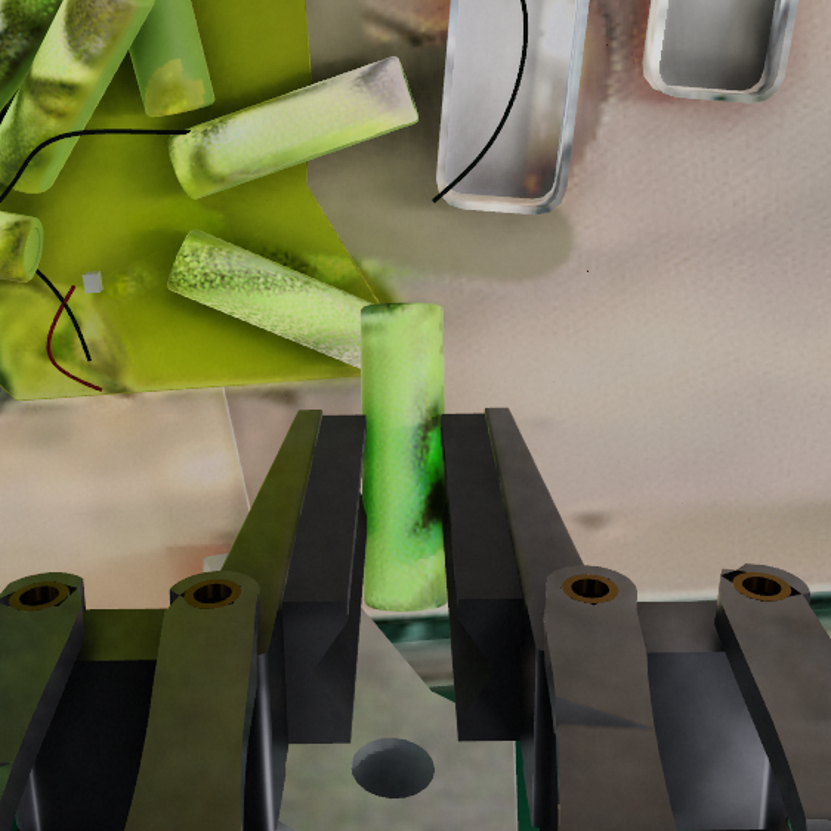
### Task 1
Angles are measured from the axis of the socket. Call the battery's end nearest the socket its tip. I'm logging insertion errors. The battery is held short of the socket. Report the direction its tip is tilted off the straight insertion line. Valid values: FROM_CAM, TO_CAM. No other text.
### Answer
TO_CAM

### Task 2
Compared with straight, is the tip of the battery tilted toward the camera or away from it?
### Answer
The tip is tilted 23° toward the camera.

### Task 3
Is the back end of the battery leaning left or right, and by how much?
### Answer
Left, 5°
